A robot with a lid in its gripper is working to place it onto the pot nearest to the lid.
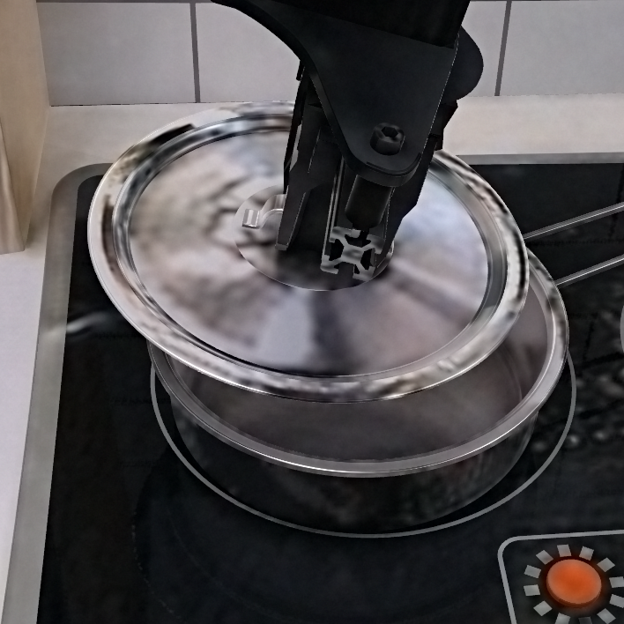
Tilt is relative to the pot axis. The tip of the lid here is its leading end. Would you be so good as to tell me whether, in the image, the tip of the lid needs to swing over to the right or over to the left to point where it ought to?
It needs to swing 7.2° over to the right.

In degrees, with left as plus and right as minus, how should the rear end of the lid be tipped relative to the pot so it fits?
+7.2°

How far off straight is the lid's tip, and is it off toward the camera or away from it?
2.1°, away from the camera

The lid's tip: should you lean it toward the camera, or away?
toward

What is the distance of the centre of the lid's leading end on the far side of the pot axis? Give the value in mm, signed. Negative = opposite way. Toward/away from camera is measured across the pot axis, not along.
5

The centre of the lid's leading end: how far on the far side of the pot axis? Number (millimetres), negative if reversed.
5
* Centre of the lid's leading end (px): (311, 244)
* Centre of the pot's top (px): (358, 311)
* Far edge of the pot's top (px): (358, 182)
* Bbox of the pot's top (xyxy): [143, 182, 570, 472]
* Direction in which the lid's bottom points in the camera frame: [-0.17, 0.68, 0.71]
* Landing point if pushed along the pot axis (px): (311, 294)
